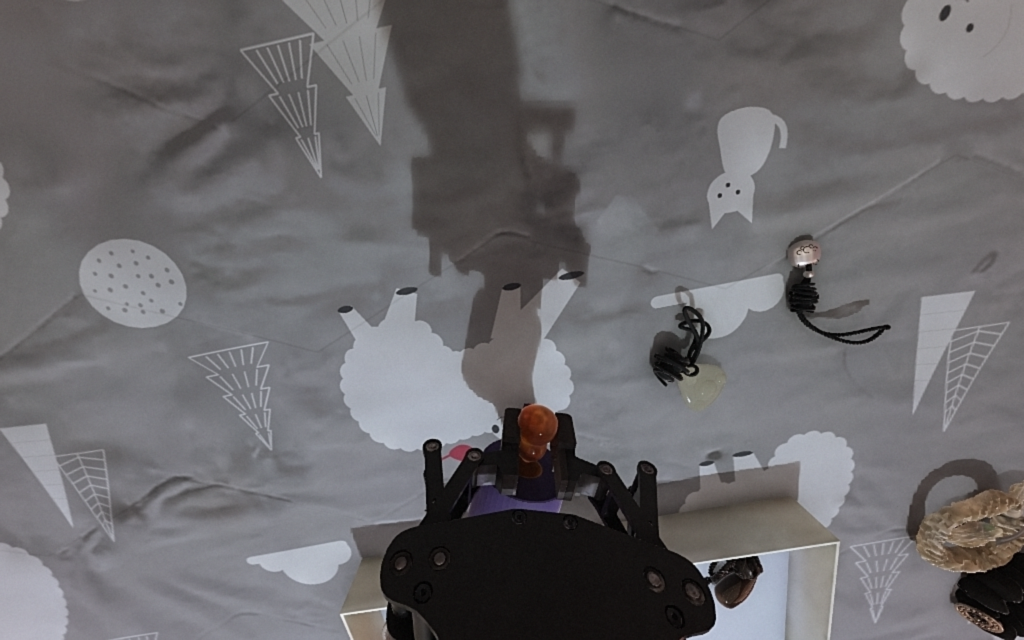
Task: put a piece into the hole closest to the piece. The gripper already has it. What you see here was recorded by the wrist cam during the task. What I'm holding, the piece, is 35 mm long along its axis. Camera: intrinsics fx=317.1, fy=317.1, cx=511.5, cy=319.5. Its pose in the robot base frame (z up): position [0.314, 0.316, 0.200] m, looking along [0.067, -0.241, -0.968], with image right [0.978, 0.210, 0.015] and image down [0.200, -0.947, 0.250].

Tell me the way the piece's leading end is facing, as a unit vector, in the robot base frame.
[0.06, -0.94, -0.33]
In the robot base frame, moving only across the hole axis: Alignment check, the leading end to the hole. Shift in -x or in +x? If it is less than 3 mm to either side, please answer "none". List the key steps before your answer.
Move right ≈ -0.4 mm, along [0.97, 0.00, 0.23]
Move away from the camera ≈ -2.5 mm, along [0.23, 0.00, -0.97]
x: -0.4 × 0.97 + -2.5 × 0.23 = -1.0 mm
=> none
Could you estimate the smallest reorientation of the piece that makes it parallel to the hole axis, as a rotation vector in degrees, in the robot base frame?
[-19, 0, -4]
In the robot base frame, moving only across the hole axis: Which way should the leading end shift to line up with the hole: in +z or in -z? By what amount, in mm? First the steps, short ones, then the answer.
Move right ≈ -0.4 mm, along [0.97, 0.00, 0.23]
Move away from the camera ≈ -2.5 mm, along [0.23, 0.00, -0.97]
z: -0.4 × 0.23 + -2.5 × -0.97 = 2.3 mm
=> +z, 2.3 mm
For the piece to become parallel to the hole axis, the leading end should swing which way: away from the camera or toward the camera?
toward
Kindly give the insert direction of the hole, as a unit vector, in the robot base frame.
[0.00, -1.00, 0.00]
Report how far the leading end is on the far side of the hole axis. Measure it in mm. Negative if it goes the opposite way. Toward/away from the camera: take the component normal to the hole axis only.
2.5
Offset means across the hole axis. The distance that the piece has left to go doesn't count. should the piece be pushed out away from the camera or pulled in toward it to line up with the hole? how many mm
pulled in toward the camera, 2.5 mm
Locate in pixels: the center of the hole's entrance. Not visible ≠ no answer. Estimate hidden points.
x=524, y=465
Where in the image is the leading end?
x=526, y=459
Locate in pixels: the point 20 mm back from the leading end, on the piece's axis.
x=534, y=434
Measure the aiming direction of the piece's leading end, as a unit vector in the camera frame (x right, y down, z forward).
[-0.14, 0.82, 0.55]
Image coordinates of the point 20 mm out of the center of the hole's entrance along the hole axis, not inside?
x=533, y=430
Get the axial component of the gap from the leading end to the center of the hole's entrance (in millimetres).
1.9 mm
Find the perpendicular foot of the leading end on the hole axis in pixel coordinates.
x=525, y=462
